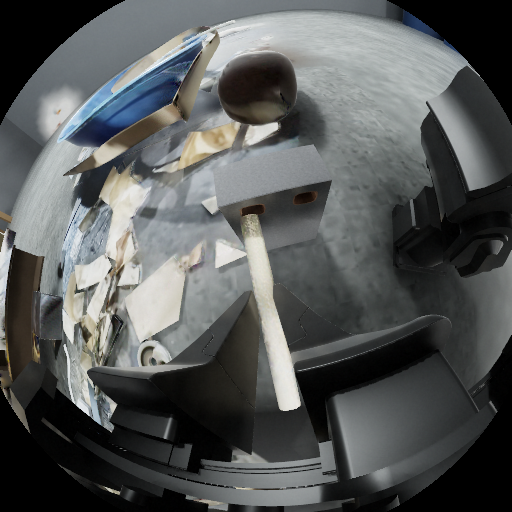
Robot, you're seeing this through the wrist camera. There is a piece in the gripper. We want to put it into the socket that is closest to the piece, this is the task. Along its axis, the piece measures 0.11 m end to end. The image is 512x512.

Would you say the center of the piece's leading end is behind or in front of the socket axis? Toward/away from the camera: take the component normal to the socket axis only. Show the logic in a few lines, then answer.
Leading end at (248, 217), socket at (252, 211)
Gap along the axis ≈ 1.4 mm
Pushed straight in, it lands at (248, 215)
Its miss has a component of 3.4 px away from the viewer
Scale that way ≈ 0.85 px/mm
Offset = 3.4 / 0.85 = 4.0 mm
Answer: Behind
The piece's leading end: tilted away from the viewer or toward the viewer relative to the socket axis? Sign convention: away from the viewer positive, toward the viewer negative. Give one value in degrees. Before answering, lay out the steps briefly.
If it were straight, the piece would be seen about 61° from end-on
It's seen about 59° from end-on
Its rear end leans 61 - 59 = 2° toward the viewer, so its leading end points away from the viewer
Answer: 2
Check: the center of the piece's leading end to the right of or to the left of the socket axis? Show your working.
Leading end at (248, 217), socket at (252, 211)
Gap along the axis ≈ 1.4 mm
Pushed straight in, it lands at (248, 215)
Its miss has a component of 5.1 px to the left
Scale that way ≈ 1.68 px/mm
Offset = 5.1 / 1.68 = 3.0 mm
Answer: Left
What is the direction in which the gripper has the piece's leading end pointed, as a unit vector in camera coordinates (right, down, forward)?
[-0.20, -0.92, 0.33]
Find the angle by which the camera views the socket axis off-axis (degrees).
59
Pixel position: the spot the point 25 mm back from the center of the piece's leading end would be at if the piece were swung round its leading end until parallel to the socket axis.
(257, 256)
